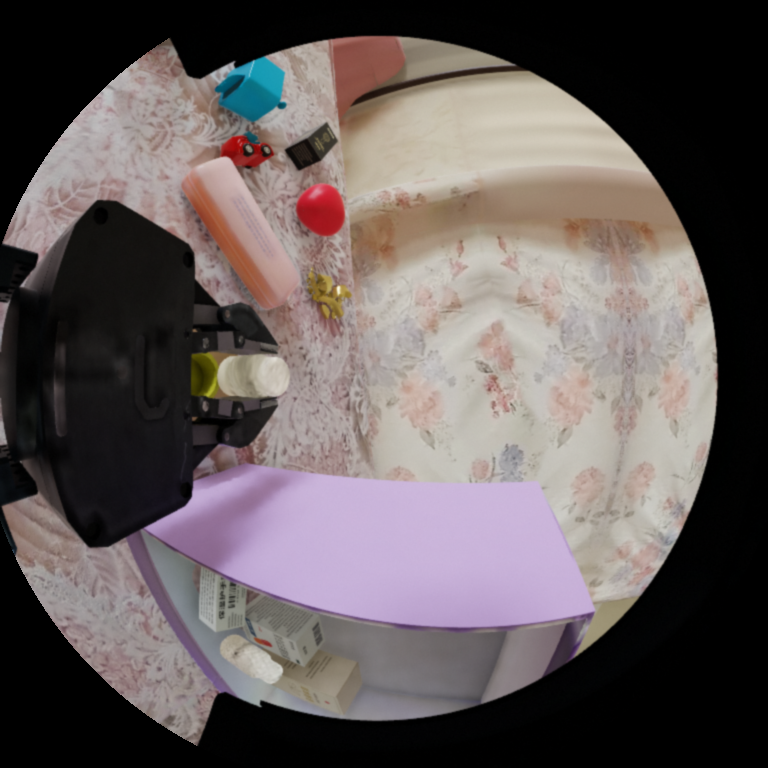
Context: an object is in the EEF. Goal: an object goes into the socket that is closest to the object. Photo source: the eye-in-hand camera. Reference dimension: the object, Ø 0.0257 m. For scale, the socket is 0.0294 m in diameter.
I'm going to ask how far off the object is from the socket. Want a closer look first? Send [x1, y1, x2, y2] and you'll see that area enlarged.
[150, 280, 320, 450]
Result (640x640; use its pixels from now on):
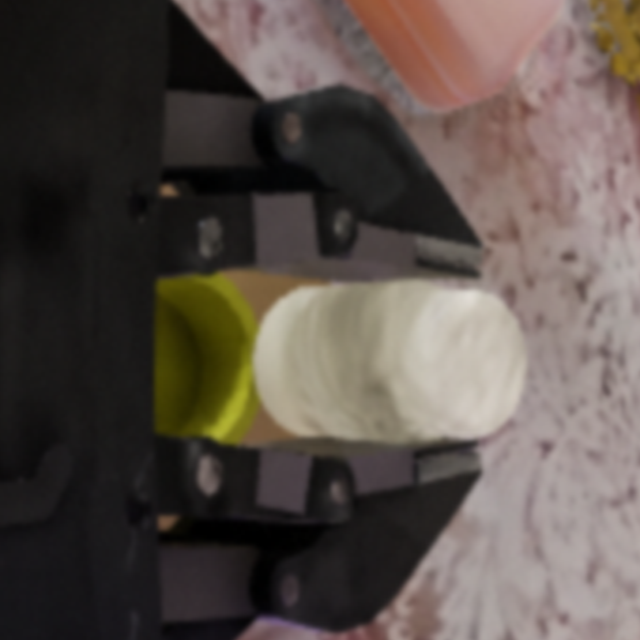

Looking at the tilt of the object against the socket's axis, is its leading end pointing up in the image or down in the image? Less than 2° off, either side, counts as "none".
up

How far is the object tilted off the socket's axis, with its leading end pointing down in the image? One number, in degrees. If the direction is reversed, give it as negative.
-3.8

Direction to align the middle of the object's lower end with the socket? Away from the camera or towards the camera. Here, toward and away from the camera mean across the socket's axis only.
towards

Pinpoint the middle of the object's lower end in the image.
[309, 362]

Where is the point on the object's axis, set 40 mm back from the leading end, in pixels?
[463, 364]

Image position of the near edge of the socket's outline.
[109, 373]

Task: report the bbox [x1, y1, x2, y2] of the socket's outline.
[110, 277, 250, 450]

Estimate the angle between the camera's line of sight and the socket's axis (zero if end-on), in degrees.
29.6°

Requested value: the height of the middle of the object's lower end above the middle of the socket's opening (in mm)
13.2 mm

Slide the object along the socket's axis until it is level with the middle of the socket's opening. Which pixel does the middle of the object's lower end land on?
[268, 366]
